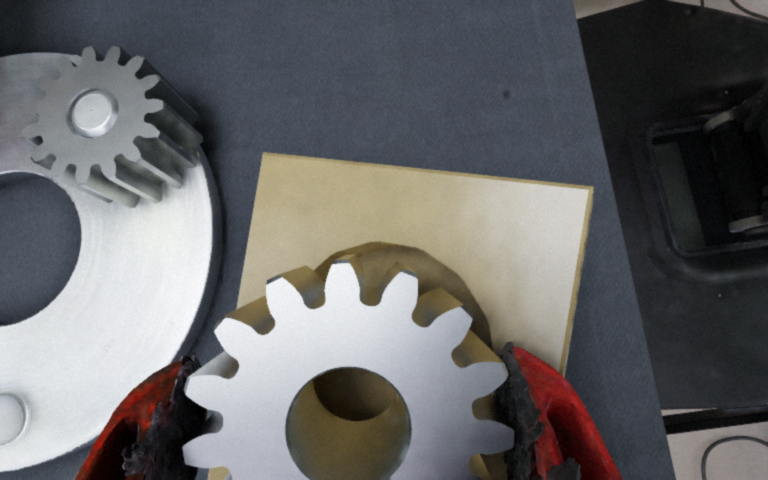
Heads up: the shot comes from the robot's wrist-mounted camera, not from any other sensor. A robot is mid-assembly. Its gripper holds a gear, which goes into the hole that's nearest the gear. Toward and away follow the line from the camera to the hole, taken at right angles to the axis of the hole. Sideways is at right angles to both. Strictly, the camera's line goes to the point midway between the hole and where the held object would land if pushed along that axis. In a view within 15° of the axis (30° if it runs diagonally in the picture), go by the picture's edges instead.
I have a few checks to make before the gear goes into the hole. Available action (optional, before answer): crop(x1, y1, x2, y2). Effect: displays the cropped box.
crop(170, 0, 610, 440)
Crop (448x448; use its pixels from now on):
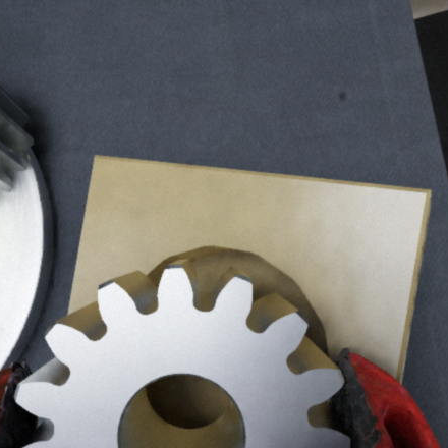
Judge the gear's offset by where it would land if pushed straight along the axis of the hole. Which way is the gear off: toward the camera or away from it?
Away from the camera, 1.2 mm.
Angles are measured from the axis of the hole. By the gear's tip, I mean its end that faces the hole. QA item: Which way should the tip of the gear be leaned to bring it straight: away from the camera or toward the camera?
The tip should be leaned 19° toward the camera.
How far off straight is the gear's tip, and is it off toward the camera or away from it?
19°, away from the camera
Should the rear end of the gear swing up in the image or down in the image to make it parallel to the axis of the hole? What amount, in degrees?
Up, 12 deg
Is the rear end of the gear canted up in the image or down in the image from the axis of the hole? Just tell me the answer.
Down
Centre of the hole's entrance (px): (212, 363)
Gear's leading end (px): (190, 383)
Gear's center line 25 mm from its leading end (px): (181, 436)
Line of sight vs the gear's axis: 15 deg
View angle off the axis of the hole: 24 deg
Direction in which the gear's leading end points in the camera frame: [-0.01, 0.00, 1.00]
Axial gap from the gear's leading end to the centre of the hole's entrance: 8.8 mm
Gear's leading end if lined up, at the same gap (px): (192, 371)
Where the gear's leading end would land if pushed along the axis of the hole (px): (210, 375)
